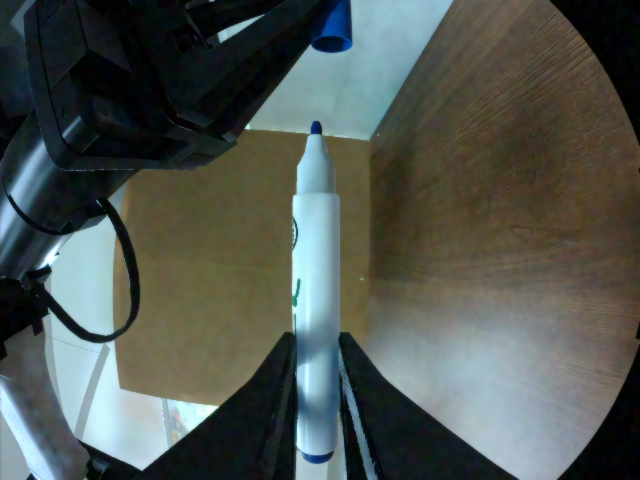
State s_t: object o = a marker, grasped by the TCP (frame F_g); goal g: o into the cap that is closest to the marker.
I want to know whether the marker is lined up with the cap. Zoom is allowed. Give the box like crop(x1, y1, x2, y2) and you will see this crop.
crop(220, 20, 430, 230)
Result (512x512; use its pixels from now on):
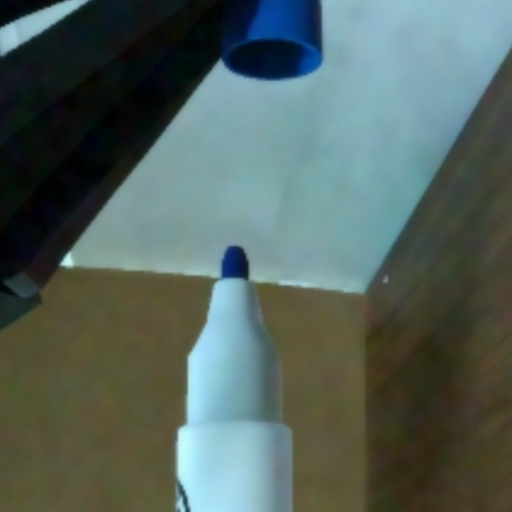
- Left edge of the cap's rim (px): (227, 59)
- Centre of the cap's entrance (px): (272, 59)
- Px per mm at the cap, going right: 6.6
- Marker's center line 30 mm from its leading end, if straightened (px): (233, 449)
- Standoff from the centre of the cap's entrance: 0.0307 m
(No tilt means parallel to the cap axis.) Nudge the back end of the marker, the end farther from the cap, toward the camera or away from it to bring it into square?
Away from it
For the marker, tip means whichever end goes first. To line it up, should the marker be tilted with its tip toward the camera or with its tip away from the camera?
Tilt it 13° with its tip toward the camera.
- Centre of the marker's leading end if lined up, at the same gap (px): (272, 245)
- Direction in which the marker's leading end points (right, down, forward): [0.00, -1.00, 0.02]
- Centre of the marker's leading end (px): (234, 245)
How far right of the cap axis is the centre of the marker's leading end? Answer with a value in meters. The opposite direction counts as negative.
-0.0053
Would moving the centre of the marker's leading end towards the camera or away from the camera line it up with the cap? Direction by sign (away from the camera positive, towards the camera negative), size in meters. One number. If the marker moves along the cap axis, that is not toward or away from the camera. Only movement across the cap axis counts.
-0.0003
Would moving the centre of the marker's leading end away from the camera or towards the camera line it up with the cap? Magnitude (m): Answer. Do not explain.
Towards, 0.0003 m
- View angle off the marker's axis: 64 degrees
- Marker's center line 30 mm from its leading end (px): (234, 448)
